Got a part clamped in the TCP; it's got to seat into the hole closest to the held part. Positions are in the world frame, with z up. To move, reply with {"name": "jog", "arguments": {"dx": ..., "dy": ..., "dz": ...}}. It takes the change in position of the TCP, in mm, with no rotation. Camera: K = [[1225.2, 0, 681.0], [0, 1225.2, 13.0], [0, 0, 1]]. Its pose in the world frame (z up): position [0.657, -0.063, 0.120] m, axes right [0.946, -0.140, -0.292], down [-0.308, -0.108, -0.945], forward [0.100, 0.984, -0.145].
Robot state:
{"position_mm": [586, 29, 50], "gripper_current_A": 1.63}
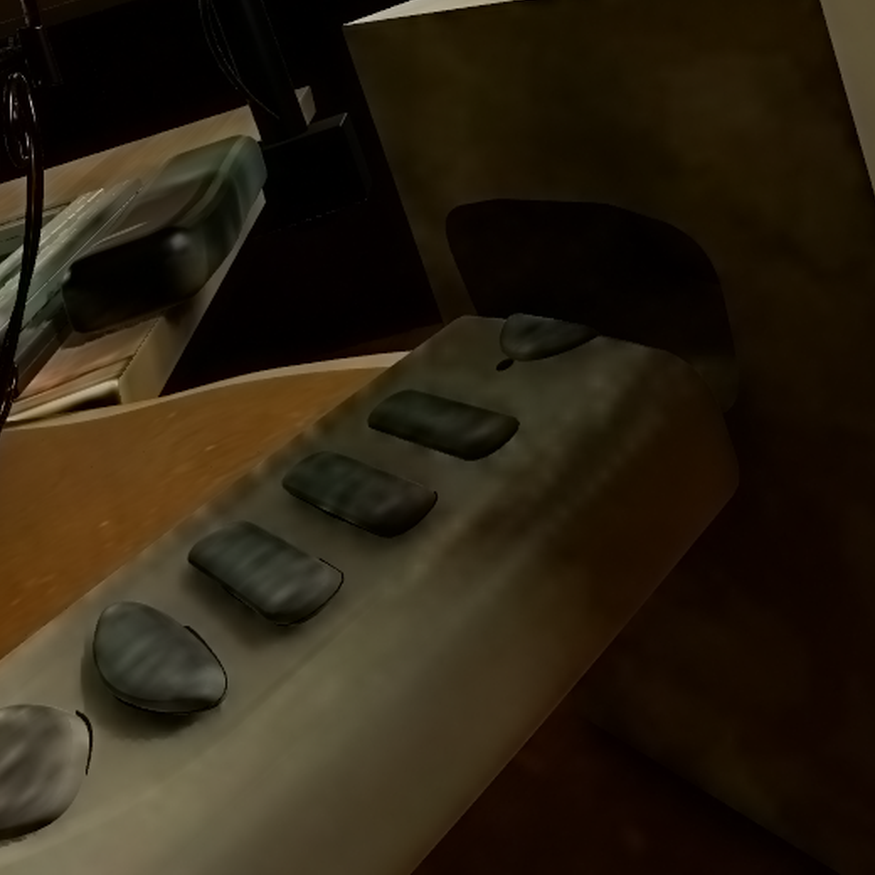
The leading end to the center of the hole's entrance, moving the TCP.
{"name": "jog", "arguments": {"dx": 1, "dy": 1, "dz": 10}}
